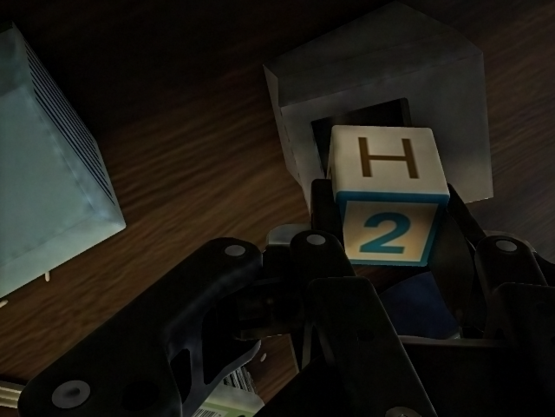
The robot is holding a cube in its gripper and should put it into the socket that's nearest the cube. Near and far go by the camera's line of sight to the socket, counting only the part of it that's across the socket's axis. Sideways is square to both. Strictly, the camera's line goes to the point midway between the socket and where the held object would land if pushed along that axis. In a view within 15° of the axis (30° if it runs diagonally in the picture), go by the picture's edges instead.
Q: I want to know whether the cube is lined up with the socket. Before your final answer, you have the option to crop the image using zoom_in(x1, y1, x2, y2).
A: zoom_in(210, 70, 470, 330)
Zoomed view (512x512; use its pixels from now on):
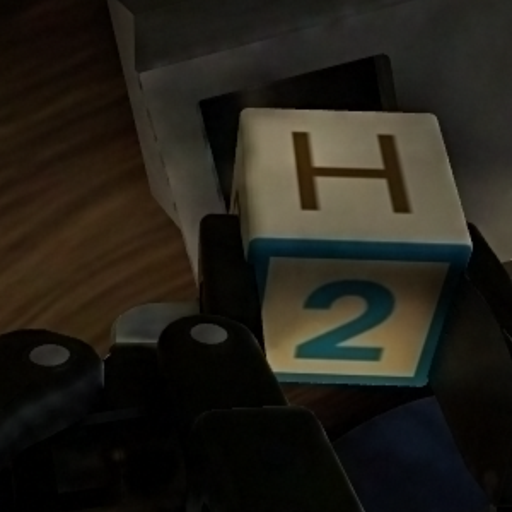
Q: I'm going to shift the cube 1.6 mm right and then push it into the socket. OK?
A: No. That move goes the wrong way. Tilt the cube's rear end 7 degrees right and 12 degrees to the near side, pivoting on its leading end. Twist it 16 degrees counterclockwise, as seen from its rear end. Move the cube 1.6 mm left. Then slide it straight in.
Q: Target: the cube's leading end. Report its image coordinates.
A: [324, 182]
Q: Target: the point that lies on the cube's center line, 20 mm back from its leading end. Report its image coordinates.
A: [337, 268]
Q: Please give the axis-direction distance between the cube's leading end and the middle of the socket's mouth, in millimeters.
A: 8.1 mm
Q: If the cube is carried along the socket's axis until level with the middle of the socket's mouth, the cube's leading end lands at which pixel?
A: [317, 161]
